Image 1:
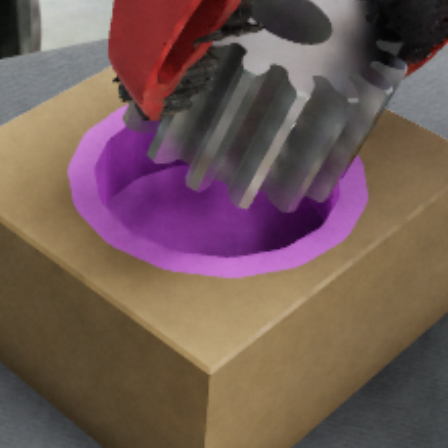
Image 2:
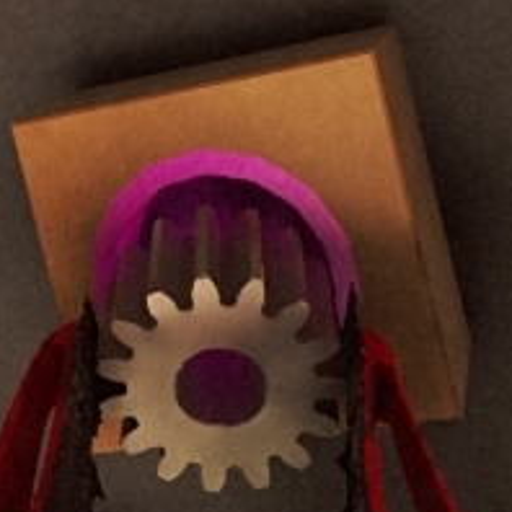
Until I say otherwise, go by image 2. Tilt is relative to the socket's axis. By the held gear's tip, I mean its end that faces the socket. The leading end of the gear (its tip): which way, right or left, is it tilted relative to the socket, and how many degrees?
Left, 14°
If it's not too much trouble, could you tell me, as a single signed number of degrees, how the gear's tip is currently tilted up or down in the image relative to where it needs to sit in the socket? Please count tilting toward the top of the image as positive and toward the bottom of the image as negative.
+11°
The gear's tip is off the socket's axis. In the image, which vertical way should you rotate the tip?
Down
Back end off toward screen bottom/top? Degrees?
Toward screen bottom, 11°
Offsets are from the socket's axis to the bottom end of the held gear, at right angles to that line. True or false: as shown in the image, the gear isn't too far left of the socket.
True
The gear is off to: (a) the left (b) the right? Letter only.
b
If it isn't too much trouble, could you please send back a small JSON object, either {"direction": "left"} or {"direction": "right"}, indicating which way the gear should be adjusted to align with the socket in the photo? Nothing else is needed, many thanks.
{"direction": "left"}
